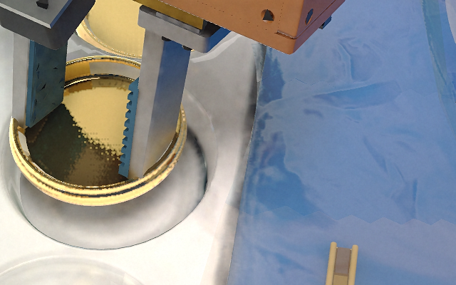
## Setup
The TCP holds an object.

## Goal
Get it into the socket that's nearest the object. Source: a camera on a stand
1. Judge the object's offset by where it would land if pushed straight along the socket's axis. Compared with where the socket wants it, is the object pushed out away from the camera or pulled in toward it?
Pushed out

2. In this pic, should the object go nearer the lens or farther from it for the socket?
Nearer

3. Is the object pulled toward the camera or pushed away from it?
pushed

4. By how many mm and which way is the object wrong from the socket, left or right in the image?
2.5 mm left

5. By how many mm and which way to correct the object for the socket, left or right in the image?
2.5 mm right
